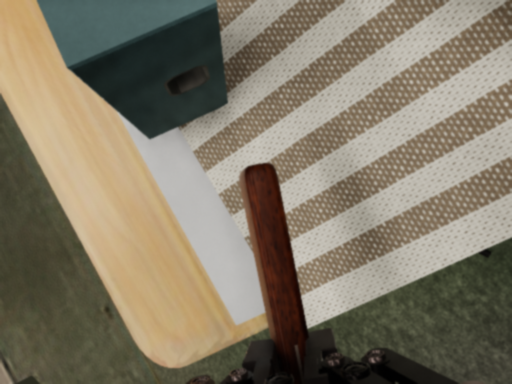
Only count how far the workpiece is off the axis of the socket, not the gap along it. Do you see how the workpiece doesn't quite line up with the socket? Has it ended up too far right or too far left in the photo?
It's ended up too far right.

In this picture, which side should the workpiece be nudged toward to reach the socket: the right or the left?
It should be nudged toward the left.

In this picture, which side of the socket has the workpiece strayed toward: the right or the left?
It has strayed toward the right.

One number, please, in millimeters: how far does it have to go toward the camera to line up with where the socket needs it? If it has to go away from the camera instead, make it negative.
-7 mm

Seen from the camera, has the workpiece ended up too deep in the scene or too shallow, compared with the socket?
Too shallow

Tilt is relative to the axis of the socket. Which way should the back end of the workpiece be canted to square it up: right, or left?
It should be canted right.

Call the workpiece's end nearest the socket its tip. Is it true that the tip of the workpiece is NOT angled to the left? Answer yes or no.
yes

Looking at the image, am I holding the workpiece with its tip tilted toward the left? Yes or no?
No
